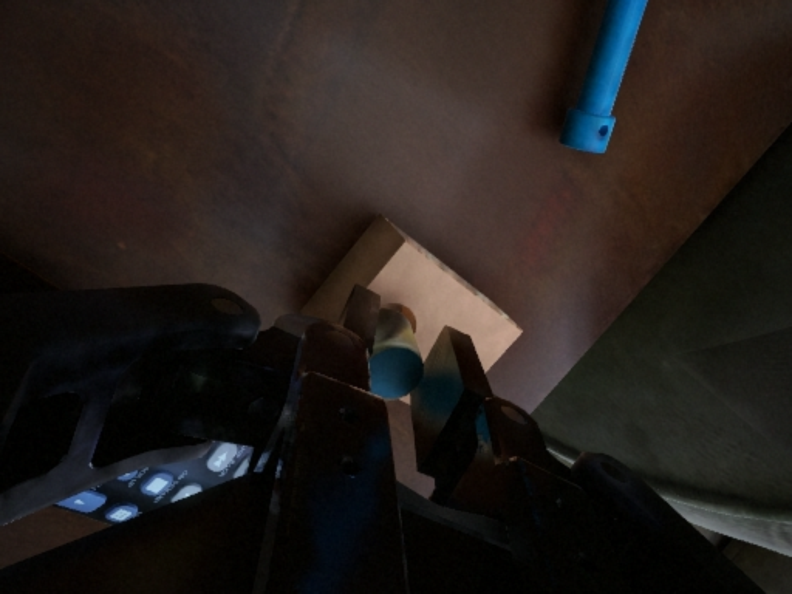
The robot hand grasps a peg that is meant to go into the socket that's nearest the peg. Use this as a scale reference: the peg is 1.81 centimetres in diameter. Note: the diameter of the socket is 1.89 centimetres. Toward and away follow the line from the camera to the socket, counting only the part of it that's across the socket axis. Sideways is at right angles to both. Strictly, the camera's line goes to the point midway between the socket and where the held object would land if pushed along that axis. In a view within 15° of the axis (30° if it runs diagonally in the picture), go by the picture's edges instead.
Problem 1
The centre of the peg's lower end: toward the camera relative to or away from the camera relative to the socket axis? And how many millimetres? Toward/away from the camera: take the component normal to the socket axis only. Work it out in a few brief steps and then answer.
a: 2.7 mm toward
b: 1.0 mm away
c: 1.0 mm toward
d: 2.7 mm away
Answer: Leading end at [380, 334], socket at [386, 331]
Gap along the axis ≈ 2.7 mm
Pushed straight in, it lands at [377, 329]
Its miss has a component of 7.2 px toward the camera
Scale that way ≈ 2.7 px/mm
Offset = 7.2 / 2.7 = 2.7 mm
Final answer: a

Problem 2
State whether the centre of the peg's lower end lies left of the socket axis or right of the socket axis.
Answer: Left

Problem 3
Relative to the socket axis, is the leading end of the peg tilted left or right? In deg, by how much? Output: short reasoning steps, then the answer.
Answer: Leading end at [380, 334]
10 mm back along its center line: [385, 355]
If it were straight, that would be at [392, 353]
The difference has a component of 7.1 px left
At about 3.73 px/mm, that's 7.1 / 3.73 = 1.9 mm
Its tail end leans asin(1.9 / 10) = 11° that way, so its leading end points right
Final answer: Right, 11 degrees

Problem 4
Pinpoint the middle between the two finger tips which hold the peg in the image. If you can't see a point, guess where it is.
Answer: [395, 343]

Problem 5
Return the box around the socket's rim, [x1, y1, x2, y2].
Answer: [355, 303, 416, 358]

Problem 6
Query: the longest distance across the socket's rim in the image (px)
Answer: 65 px

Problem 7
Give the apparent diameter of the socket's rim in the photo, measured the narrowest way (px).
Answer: 50 px

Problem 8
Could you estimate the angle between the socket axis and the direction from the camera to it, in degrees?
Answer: 39 degrees
